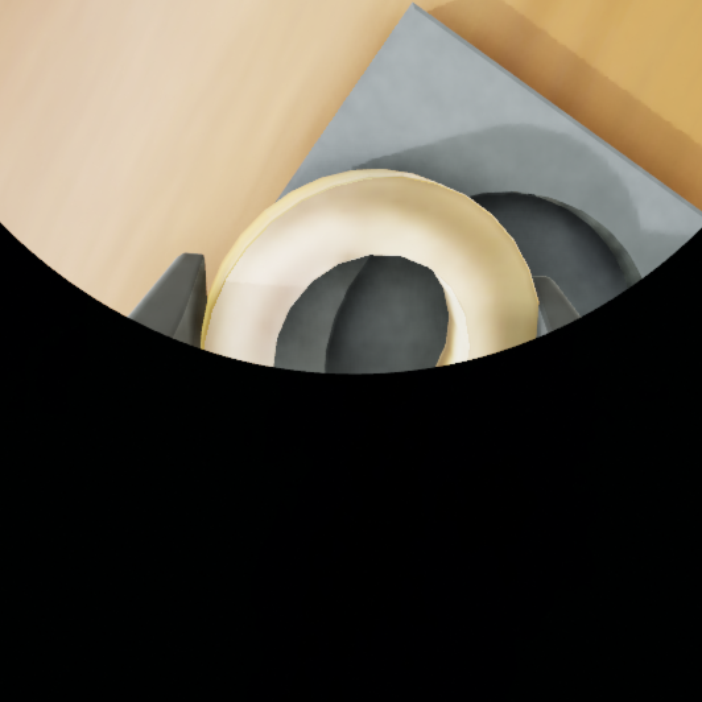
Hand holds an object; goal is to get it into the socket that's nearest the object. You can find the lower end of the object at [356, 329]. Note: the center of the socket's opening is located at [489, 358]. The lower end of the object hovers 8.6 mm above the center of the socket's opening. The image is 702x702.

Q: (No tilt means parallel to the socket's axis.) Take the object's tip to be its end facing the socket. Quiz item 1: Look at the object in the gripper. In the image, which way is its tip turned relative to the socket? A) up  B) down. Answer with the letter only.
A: A
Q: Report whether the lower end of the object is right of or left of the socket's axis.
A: left
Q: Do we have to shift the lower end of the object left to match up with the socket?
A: no
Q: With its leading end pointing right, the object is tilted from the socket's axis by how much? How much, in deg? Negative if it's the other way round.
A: 0
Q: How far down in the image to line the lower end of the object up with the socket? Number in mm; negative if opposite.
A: 5.7
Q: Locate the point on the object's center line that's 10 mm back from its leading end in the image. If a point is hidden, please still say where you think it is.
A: [357, 343]
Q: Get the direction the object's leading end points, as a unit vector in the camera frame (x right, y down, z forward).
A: [-0.03, -0.15, 0.99]
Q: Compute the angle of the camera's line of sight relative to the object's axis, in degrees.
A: 10
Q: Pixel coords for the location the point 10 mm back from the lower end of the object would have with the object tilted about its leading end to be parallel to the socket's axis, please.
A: [358, 341]
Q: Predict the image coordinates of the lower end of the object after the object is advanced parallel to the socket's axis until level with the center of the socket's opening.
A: [355, 321]
